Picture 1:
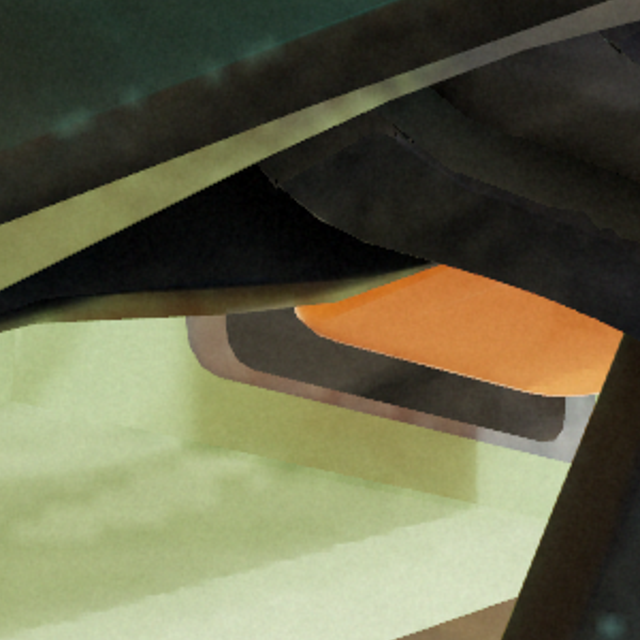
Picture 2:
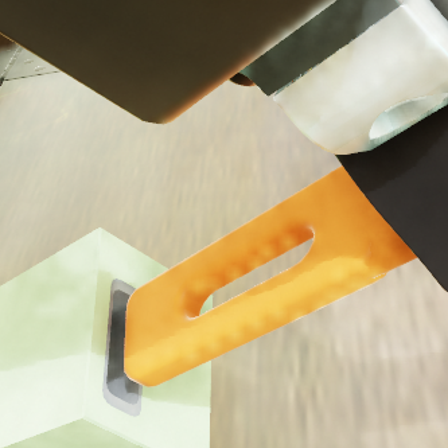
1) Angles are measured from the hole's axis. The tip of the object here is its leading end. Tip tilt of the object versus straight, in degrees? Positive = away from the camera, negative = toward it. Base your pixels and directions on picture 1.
+4°
